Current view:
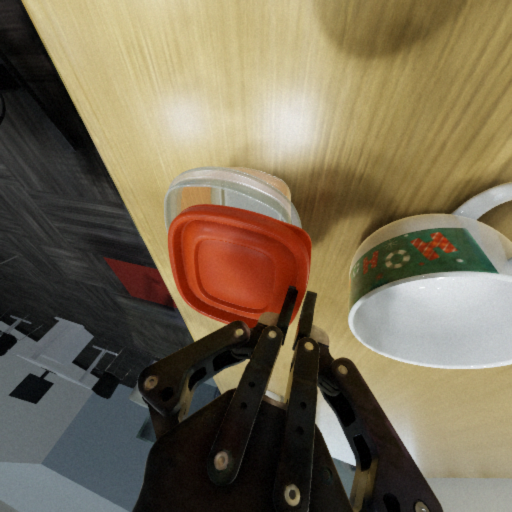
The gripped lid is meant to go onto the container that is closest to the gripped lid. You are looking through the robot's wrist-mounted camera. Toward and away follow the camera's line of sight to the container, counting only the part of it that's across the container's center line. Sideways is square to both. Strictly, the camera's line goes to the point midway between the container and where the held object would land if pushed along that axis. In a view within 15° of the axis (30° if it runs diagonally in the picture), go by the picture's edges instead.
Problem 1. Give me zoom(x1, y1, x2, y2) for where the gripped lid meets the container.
zoom(140, 140, 430, 430)
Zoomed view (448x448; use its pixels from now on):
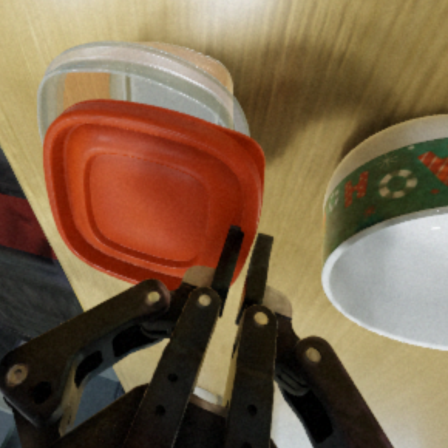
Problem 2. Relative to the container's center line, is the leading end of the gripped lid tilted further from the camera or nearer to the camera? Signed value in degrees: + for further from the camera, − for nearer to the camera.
8.4
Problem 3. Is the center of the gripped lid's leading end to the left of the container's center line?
No
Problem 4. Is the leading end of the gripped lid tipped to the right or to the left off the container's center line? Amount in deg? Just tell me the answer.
Right, 4.2°
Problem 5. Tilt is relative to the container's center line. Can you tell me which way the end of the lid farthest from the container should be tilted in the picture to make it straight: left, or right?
Right
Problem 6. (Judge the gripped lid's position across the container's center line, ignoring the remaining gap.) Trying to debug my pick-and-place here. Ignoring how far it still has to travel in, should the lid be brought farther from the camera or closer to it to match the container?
Closer
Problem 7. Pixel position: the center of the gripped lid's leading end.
(153, 203)
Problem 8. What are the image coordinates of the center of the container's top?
(131, 168)
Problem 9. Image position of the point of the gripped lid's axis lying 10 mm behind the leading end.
(145, 215)
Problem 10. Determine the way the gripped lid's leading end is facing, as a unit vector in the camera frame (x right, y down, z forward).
[0.30, -0.54, 0.79]
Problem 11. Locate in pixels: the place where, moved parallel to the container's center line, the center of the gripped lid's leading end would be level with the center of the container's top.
(160, 188)
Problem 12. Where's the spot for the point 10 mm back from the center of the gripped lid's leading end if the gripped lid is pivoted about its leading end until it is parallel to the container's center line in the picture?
(146, 217)
